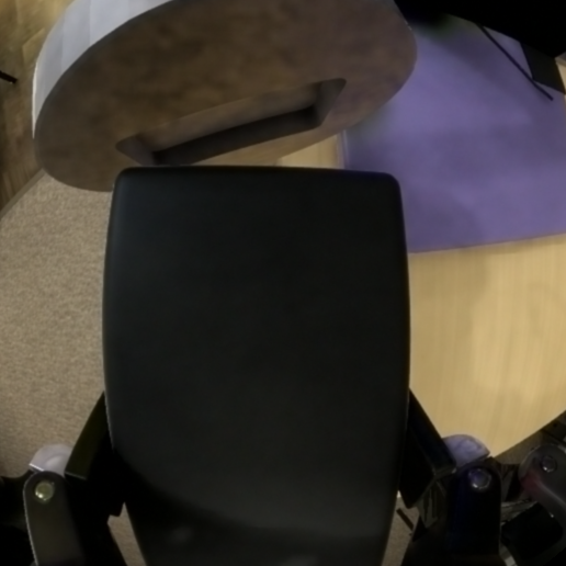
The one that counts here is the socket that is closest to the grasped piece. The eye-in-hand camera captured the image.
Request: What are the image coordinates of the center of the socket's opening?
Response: (235, 130)
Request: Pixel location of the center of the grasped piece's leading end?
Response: (257, 192)
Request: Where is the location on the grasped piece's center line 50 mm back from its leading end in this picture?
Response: (256, 359)
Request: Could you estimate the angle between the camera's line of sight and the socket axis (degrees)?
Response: 70 degrees
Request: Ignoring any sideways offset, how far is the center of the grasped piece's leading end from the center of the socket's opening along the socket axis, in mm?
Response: 26.3 mm
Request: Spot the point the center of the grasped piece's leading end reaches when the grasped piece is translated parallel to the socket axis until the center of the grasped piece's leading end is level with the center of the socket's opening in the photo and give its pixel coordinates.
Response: (234, 116)
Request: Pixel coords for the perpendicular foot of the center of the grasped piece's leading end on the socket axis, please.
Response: (255, 198)
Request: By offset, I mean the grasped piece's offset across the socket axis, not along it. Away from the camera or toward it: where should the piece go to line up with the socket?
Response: Away from it
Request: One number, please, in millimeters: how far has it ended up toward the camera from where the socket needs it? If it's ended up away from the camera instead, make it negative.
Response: +12.9 mm
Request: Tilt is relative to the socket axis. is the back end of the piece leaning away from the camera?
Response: no
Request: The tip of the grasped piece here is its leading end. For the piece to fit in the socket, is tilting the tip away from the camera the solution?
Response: No
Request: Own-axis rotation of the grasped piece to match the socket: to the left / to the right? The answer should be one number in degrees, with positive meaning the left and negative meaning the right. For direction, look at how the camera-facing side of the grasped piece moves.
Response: 2
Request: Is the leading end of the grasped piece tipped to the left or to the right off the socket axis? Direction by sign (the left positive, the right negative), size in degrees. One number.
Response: -17
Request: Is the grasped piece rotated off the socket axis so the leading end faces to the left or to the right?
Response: right
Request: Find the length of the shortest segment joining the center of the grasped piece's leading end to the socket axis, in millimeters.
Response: 13.0 mm
